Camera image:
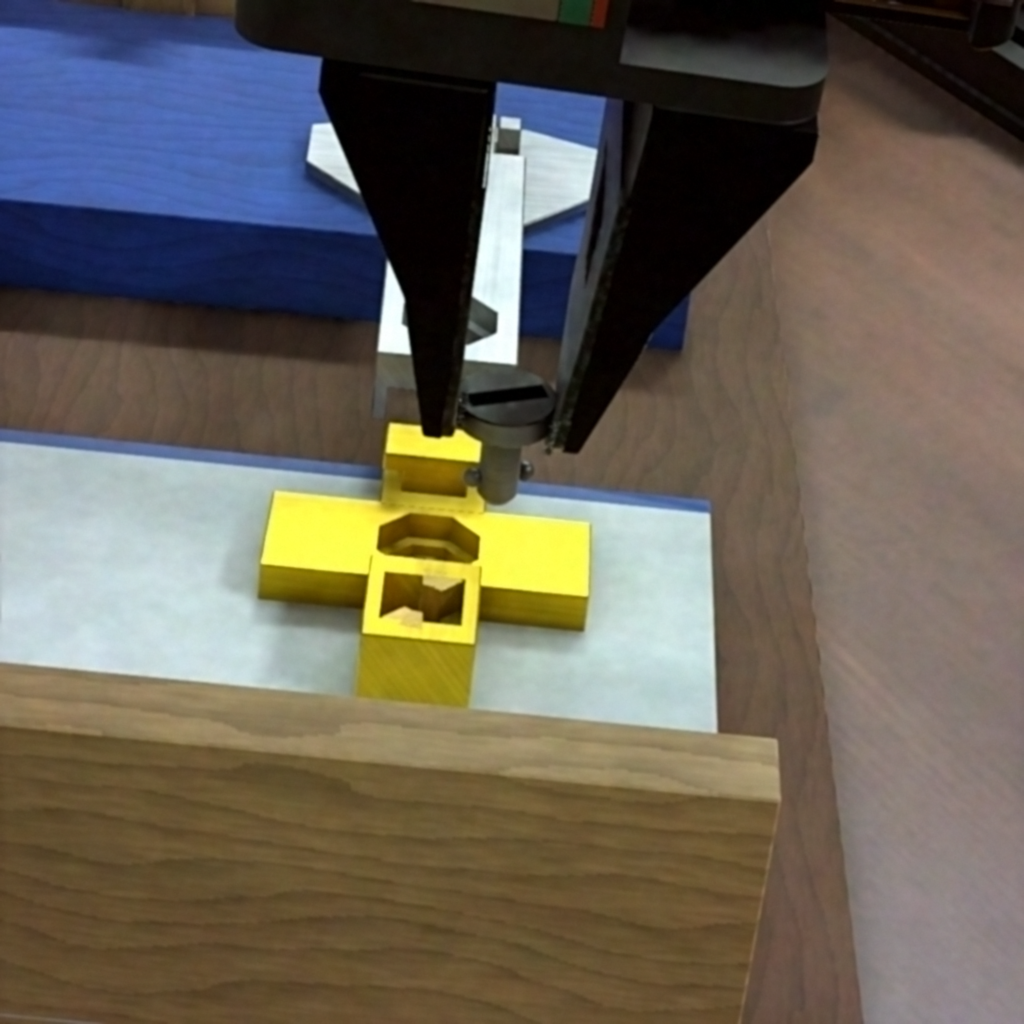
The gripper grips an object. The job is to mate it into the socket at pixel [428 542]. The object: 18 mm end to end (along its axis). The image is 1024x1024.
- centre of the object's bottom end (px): [496, 498]
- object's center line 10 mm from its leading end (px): [501, 442]
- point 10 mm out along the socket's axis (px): [434, 485]
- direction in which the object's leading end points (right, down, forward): [-0.09, 0.79, 0.61]
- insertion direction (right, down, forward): [-0.10, 0.83, 0.54]
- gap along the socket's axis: 9.9 mm
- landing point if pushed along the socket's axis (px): [489, 554]
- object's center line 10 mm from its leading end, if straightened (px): [502, 439]
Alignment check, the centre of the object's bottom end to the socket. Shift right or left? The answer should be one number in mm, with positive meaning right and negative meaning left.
-9.1
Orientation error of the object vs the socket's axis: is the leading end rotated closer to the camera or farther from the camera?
farther
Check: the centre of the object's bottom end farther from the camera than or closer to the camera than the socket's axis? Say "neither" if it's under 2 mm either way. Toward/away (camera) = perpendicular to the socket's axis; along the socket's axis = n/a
neither
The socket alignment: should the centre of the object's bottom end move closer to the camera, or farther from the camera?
farther
